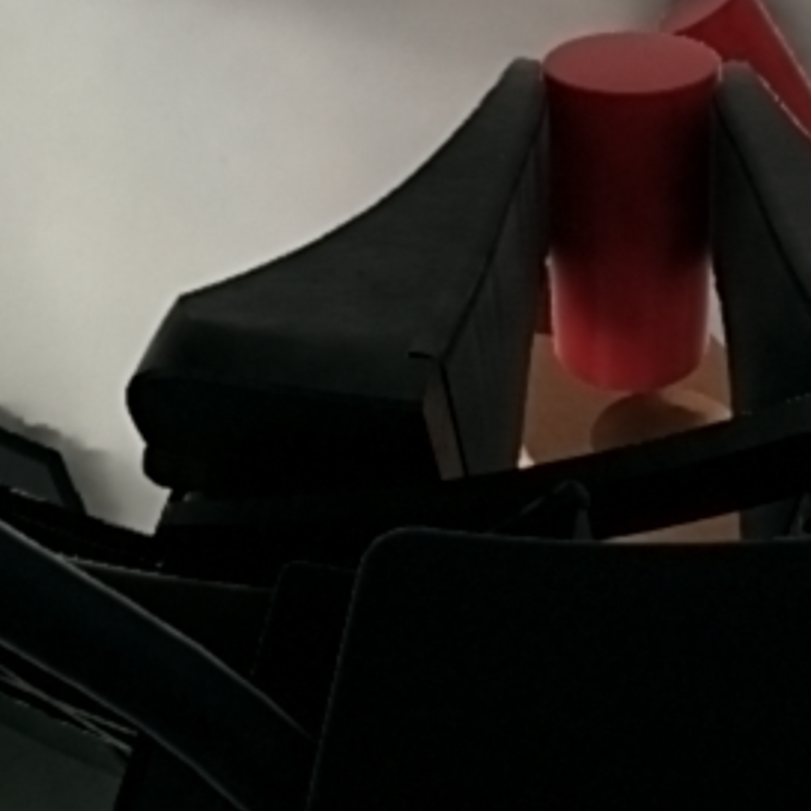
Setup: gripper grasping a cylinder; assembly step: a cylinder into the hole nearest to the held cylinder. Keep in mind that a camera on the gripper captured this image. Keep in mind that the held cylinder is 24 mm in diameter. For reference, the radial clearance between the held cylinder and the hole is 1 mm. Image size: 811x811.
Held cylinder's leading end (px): (631,343)
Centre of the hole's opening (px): (666,437)
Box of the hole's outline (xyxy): [590, 388, 743, 491]
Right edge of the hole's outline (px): (743,436)
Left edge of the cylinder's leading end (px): (554,341)
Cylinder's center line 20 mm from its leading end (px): (631,241)
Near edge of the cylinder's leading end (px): (628,394)
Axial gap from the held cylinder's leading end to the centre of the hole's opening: 22 mm
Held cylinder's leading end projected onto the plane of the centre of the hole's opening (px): (629,438)
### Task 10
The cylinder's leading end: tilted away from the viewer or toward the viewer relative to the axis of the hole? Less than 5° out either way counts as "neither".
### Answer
neither
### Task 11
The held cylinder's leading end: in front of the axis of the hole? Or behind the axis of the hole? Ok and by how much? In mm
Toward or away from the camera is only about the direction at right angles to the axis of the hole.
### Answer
0 mm
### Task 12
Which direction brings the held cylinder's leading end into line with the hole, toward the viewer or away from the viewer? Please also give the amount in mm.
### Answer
0 mm
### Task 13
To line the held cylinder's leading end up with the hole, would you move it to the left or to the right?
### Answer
Right
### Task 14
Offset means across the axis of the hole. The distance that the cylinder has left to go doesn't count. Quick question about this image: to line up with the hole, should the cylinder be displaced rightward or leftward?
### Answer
It should be displaced rightward.
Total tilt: 1°
